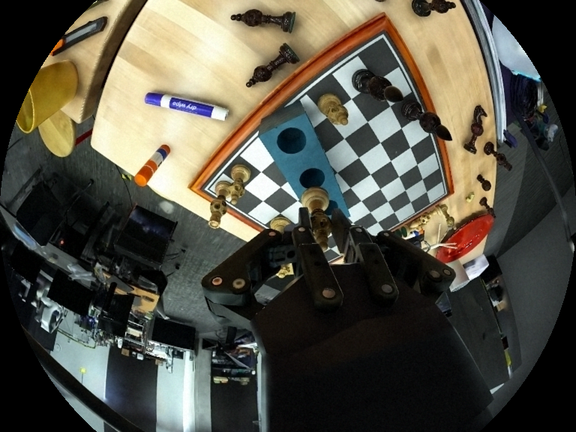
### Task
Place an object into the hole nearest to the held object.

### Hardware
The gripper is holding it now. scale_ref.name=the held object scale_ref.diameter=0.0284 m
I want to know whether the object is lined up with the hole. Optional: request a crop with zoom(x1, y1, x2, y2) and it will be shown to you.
zoom(240, 140, 400, 300)
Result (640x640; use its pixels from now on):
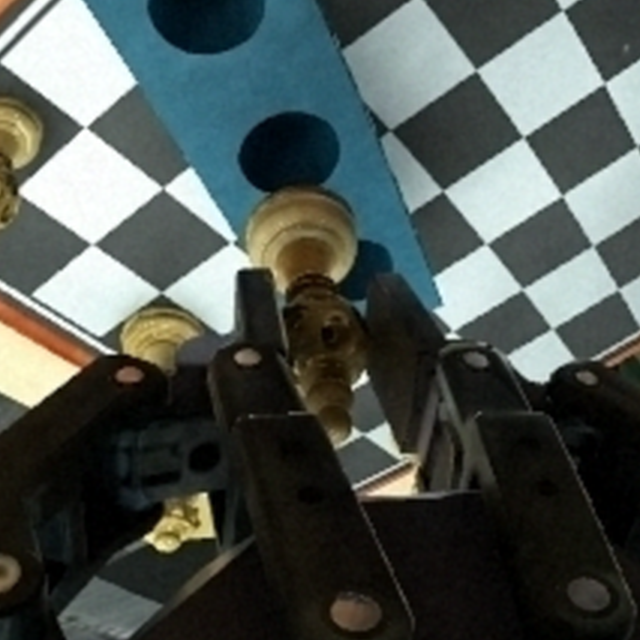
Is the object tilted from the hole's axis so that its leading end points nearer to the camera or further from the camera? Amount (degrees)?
Further, 8°
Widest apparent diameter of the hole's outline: 103 px
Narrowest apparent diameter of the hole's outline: 82 px
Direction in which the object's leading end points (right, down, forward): [0.00, -0.63, 0.78]
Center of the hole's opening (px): (290, 155)
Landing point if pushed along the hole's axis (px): (282, 149)
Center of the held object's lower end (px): (300, 231)
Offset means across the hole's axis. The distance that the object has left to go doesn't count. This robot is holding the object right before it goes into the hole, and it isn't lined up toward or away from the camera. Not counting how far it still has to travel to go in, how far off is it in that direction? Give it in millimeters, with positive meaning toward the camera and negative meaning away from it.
+2.4 mm
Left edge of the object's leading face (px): (244, 244)
